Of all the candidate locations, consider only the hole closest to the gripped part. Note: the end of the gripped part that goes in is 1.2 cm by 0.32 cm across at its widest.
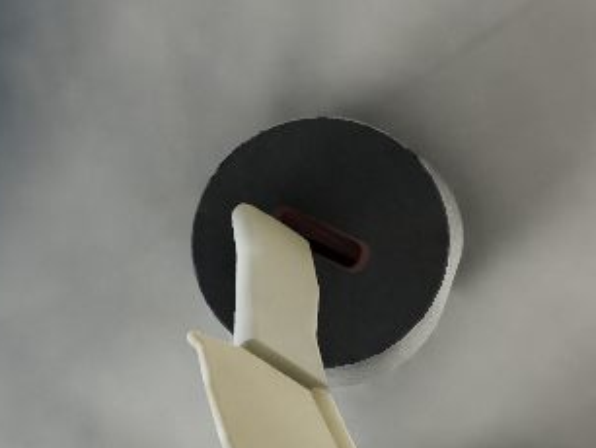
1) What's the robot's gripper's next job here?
Swing the gripped part's rear end 8 degrees left and 24 degrees up in the image, pivoting on its leading end. Twist it 6 degrees counterclockwise, as seen from its rear end. Shift the gripped part 6.6 mm right and 1.5 mm down in the image. Then guide it straight in.
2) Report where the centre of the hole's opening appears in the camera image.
(318, 239)
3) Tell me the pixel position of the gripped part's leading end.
(269, 227)
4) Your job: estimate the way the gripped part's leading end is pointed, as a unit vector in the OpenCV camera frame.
[0.03, -0.18, 0.98]
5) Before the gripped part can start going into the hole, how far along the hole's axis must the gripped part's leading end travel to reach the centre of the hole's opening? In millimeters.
Can't tell exactly when looking along the axis: about 0 to 19 mm. A look from the side would help.
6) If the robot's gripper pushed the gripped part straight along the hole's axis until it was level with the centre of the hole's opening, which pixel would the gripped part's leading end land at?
(271, 230)
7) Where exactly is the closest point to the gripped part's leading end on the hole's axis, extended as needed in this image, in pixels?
(317, 236)
